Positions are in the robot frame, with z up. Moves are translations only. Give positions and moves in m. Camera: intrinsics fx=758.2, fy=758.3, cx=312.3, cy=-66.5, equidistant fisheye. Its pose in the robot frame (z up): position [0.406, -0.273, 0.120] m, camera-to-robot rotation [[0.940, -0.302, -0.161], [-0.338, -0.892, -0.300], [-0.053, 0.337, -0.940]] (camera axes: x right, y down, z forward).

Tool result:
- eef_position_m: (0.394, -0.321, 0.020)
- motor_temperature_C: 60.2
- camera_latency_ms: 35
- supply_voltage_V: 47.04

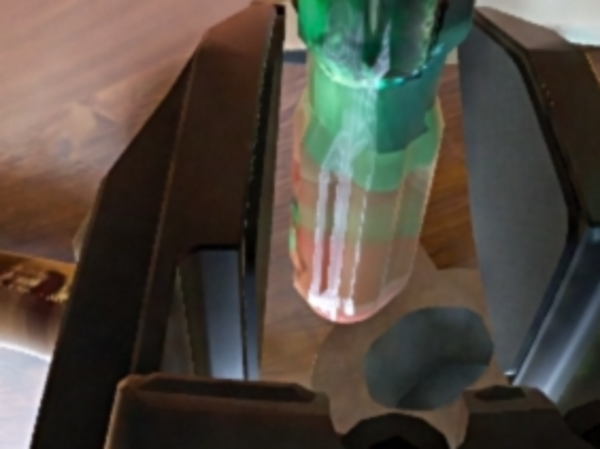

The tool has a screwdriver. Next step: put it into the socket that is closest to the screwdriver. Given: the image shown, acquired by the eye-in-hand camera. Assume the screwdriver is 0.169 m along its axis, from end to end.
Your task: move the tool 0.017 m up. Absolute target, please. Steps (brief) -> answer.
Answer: Now at (0.394, -0.321, 0.020)
Move by (0.000, 0.000, 0.017)
x: 0.394 + 0.000 = 0.394
y: -0.321 + 0.000 = -0.321
z: 0.020 + 0.017 = 0.037
Answer: (0.394, -0.321, 0.037)
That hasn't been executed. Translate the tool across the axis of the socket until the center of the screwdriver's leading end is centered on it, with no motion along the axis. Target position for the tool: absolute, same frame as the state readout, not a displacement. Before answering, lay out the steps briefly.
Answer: Now at (0.394, -0.321, 0.020)
Move by (0.011, 0.000, 0.004)
x: 0.394 + 0.011 = 0.405
y: -0.321 + 0.000 = -0.321
z: 0.020 + 0.004 = 0.024
Answer: (0.405, -0.321, 0.024)
